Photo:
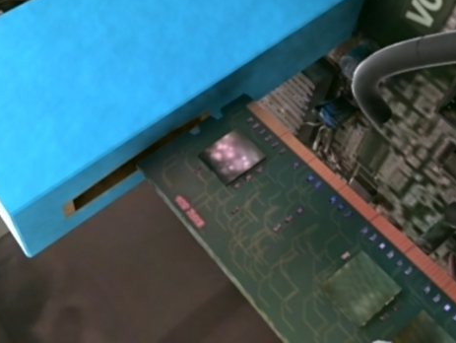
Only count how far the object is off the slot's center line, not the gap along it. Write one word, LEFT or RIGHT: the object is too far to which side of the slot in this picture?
RIGHT
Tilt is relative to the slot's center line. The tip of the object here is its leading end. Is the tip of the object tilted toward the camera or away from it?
away
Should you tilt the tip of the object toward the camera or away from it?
toward
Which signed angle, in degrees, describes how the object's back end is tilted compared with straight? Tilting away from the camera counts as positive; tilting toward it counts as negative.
-7°
